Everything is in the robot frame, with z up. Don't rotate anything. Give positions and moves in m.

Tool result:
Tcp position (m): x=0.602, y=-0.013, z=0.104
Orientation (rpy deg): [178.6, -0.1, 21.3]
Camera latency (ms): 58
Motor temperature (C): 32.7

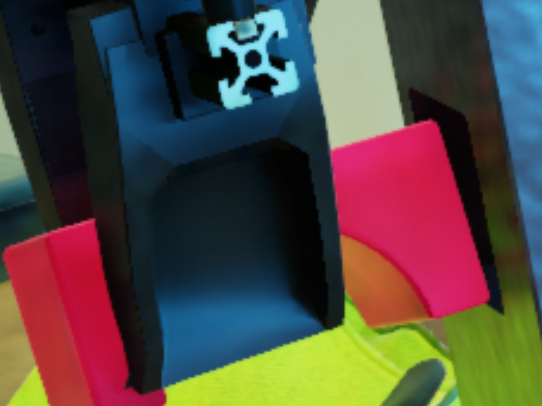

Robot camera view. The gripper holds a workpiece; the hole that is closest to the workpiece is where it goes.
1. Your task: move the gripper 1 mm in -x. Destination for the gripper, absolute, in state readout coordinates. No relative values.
x=0.601, y=-0.013, z=0.104
